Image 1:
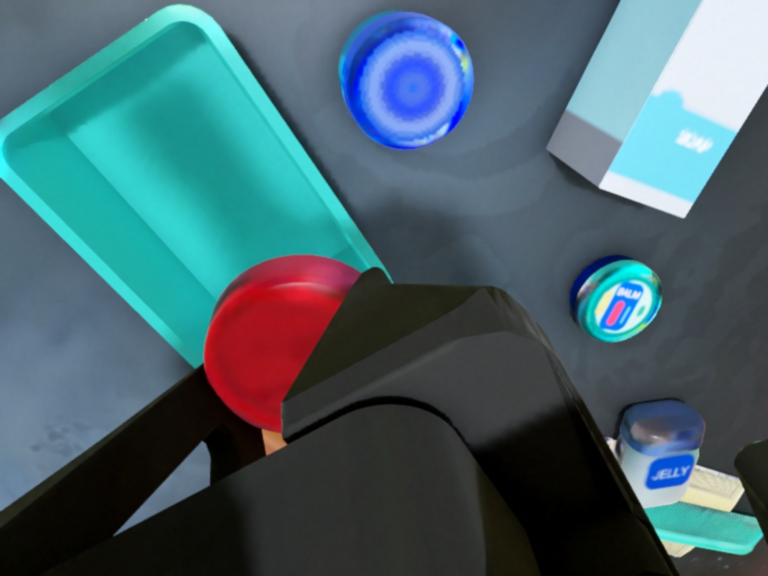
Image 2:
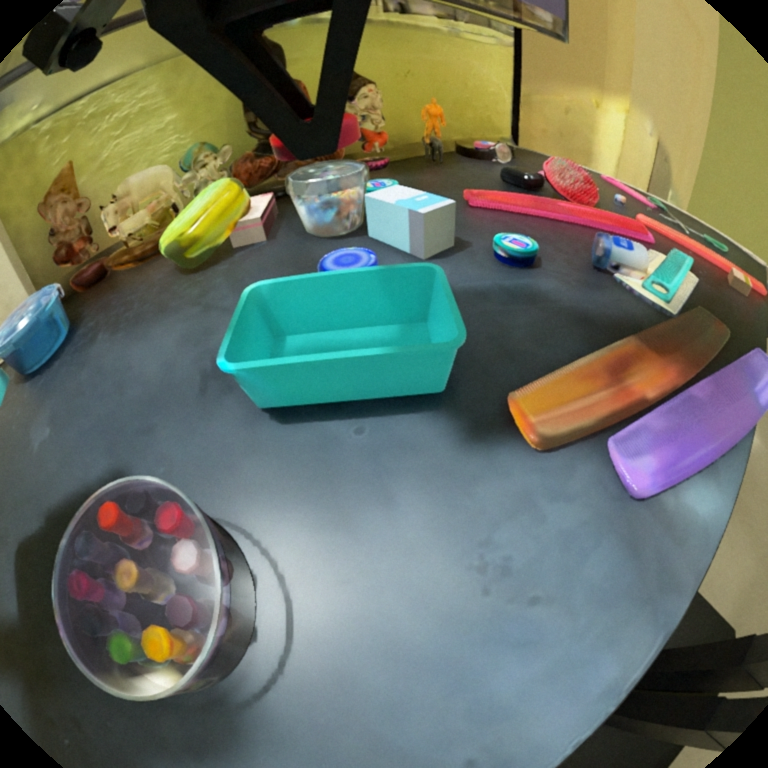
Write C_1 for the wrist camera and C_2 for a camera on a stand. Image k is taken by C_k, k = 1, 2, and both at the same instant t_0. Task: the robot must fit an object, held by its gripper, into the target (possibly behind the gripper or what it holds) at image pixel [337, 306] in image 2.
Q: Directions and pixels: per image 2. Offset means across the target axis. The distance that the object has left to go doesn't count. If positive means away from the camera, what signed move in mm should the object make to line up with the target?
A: -18.5 mm

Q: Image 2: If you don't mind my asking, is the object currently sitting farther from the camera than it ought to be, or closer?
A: farther

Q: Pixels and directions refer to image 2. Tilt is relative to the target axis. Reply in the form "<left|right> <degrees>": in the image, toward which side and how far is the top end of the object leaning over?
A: left 5.2

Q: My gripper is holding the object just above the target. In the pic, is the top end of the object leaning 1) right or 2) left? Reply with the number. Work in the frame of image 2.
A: 2

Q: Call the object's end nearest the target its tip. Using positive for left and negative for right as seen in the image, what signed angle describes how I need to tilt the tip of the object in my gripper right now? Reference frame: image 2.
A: 5.2°

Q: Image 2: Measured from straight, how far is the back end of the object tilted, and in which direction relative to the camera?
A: 5.2°, toward the camera

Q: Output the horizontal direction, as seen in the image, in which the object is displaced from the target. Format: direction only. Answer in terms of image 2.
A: right

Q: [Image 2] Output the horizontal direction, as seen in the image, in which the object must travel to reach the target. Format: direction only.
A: left
